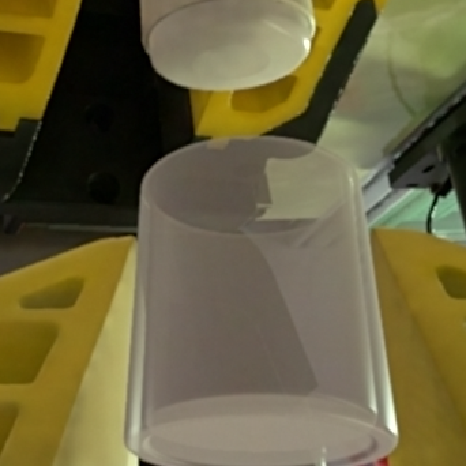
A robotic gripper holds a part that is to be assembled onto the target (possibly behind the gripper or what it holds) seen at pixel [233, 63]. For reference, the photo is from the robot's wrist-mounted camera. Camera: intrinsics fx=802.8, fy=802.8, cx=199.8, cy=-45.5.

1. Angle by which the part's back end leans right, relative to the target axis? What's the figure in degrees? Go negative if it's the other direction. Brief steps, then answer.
Leading end at [250, 190]
20 mm back along its center line: [257, 377]
If it were straight, that would be at [274, 383]
The difference has a component of 15.9 px left
At about 9.88 px/mm, that's 15.9 / 9.88 = 1.6 mm
Its back end leans asin(1.6 / 20) = 5° that way, so its leading end points right
Answer: -5
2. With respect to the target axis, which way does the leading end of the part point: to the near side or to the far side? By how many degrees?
10° to the far side
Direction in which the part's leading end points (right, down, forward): [0.01, -0.73, 0.68]
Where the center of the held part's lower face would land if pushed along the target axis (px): [235, 64]
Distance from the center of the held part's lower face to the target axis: 0.5 mm
